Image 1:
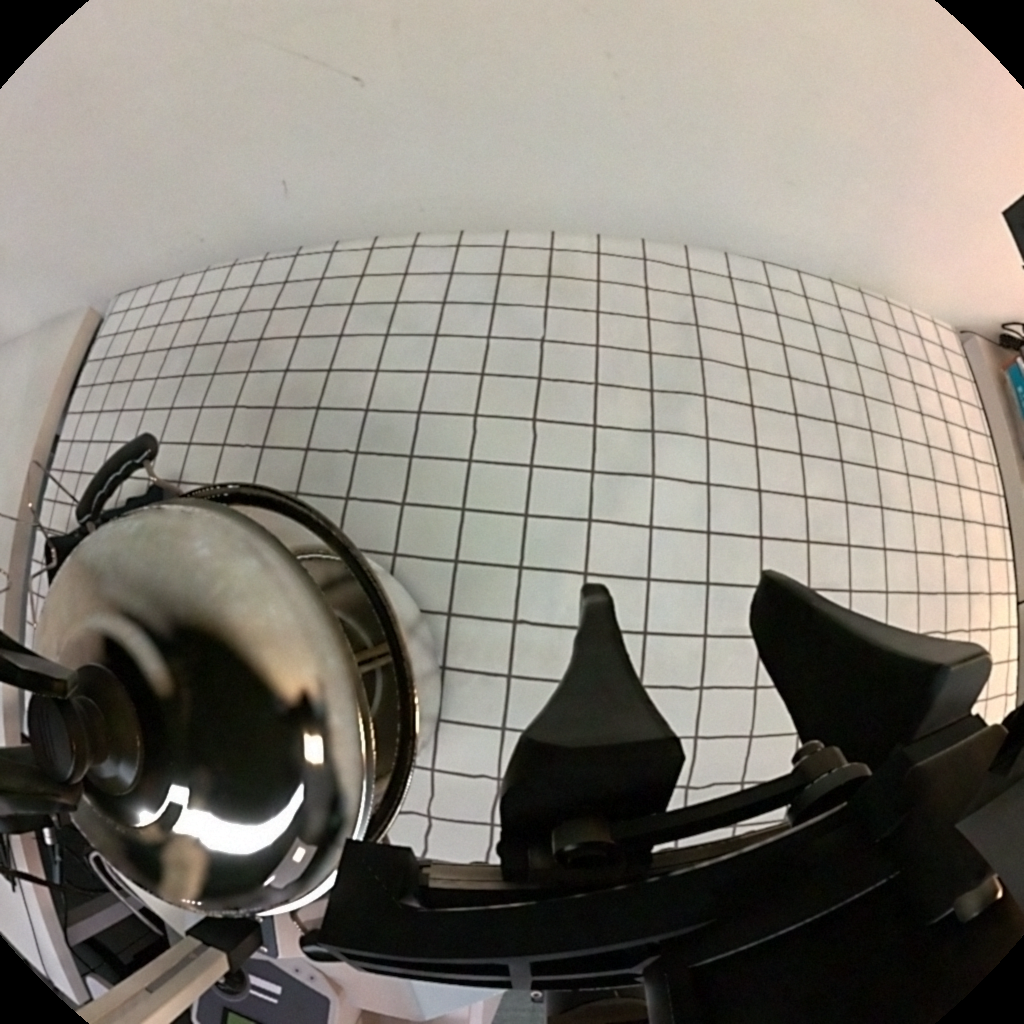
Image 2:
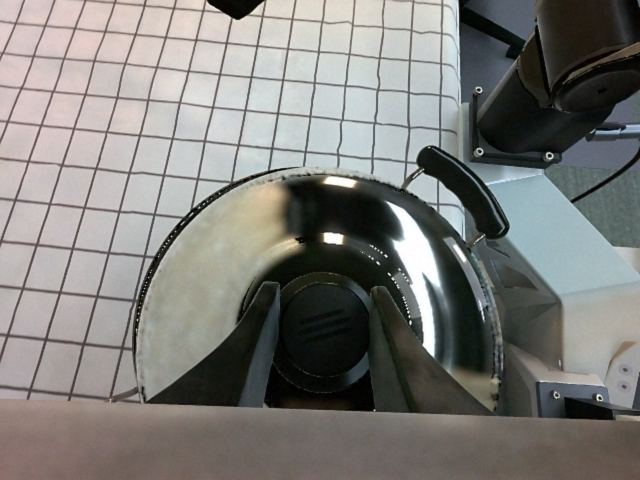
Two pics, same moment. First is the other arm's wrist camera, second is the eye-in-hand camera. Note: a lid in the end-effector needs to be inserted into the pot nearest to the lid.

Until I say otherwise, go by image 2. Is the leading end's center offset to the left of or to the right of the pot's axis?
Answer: right
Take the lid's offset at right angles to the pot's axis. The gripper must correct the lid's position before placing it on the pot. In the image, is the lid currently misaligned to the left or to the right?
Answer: To the right
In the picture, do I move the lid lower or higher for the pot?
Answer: Move it higher in the picture.
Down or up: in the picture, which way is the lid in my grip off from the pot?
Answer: down
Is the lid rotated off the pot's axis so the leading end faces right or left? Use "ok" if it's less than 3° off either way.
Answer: ok
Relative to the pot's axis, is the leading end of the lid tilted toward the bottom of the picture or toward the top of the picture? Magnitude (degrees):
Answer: down, 1°
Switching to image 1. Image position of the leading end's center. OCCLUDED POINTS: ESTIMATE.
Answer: x=171, y=717
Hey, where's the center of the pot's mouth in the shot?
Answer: x=212, y=692
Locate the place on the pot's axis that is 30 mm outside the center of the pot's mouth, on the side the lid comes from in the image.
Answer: x=175, y=696
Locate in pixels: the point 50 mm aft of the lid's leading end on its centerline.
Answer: x=97, y=729
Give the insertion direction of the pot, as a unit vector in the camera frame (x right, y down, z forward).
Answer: [0.03, 0.25, 0.97]
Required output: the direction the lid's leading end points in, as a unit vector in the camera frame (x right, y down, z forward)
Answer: [0.01, 0.25, 0.97]
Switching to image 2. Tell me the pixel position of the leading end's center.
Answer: x=320, y=331
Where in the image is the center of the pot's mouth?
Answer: x=302, y=319
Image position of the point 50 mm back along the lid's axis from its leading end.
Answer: x=323, y=328
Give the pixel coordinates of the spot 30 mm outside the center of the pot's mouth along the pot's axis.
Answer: x=300, y=317
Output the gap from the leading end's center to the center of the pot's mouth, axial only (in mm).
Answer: 25.3 mm
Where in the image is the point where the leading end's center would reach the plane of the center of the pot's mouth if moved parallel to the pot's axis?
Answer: x=320, y=331
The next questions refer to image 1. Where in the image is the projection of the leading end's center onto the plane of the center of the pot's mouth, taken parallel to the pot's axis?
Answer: x=202, y=711
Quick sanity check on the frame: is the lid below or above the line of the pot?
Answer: Below
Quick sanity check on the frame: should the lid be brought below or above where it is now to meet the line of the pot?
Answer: Above
